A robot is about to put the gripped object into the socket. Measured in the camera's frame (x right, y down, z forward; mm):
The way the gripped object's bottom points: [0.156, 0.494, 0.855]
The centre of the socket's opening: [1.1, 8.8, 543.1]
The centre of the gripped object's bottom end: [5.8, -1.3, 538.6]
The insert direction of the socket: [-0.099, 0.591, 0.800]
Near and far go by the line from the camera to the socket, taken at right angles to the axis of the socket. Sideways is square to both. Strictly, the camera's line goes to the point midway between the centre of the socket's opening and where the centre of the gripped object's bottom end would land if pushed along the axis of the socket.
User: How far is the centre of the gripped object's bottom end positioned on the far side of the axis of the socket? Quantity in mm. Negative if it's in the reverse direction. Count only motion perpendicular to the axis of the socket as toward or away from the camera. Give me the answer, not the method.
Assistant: 6

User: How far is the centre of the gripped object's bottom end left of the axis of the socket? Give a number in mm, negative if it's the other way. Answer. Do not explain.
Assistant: -3

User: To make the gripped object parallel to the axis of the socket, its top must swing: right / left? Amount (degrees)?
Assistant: Right, 14°

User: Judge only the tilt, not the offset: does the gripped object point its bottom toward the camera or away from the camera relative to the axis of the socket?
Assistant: Away
